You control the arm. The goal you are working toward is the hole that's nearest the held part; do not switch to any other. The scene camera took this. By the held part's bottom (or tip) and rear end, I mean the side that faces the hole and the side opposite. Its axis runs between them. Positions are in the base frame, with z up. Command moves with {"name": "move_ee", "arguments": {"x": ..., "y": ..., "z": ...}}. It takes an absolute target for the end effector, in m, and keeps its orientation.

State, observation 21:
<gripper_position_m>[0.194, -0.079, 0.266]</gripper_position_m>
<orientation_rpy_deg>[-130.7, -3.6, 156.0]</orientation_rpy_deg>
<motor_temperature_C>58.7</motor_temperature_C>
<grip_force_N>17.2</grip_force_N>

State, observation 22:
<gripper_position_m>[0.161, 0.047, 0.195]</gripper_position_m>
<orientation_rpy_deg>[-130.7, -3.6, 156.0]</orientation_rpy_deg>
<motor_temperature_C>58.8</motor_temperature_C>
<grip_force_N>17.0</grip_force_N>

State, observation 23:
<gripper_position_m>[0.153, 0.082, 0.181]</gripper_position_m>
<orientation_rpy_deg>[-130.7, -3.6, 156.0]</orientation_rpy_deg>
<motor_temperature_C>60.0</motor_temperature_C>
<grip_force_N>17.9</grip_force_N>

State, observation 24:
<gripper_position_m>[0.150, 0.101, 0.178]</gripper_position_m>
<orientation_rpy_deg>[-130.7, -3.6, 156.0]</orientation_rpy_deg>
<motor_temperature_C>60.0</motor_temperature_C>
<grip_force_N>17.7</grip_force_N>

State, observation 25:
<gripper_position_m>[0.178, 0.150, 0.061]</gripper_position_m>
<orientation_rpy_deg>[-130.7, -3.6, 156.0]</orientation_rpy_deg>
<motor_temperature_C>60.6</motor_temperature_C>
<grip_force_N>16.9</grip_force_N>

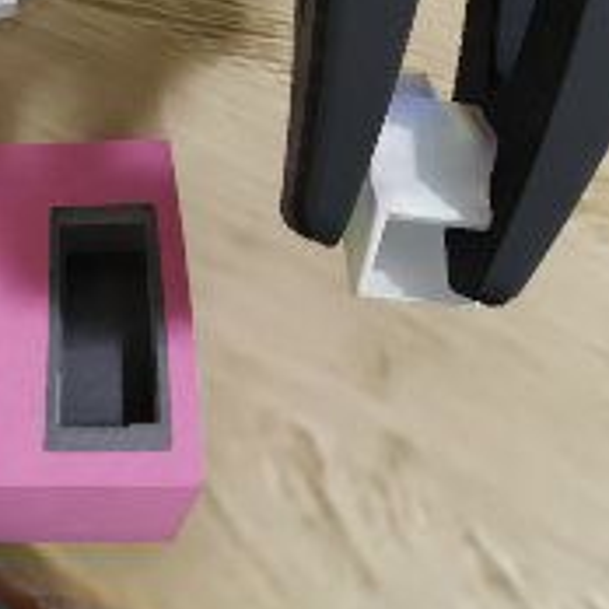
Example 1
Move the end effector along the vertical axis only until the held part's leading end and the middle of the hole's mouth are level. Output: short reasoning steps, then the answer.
Now at [0.178, 0.150, 0.061]
Move by [0.000, 0.000, -0.027]
x: 0.178 + 0.000 = 0.178
y: 0.150 + 0.000 = 0.150
z: 0.061 - 0.027 = 0.034
Final answer: {"name": "move_ee", "arguments": {"x": 0.178, "y": 0.150, "z": 0.034}}
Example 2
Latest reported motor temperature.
60.6 C
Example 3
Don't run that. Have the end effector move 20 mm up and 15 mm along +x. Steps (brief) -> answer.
Now at [0.178, 0.150, 0.061]
Move by [0.015, 0.000, 0.020]
x: 0.178 + 0.015 = 0.193
y: 0.150 + 0.000 = 0.150
z: 0.061 + 0.020 = 0.081
Final answer: {"name": "move_ee", "arguments": {"x": 0.193, "y": 0.150, "z": 0.081}}
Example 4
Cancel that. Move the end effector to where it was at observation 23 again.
{"name": "move_ee", "arguments": {"x": 0.153, "y": 0.082, "z": 0.181}}
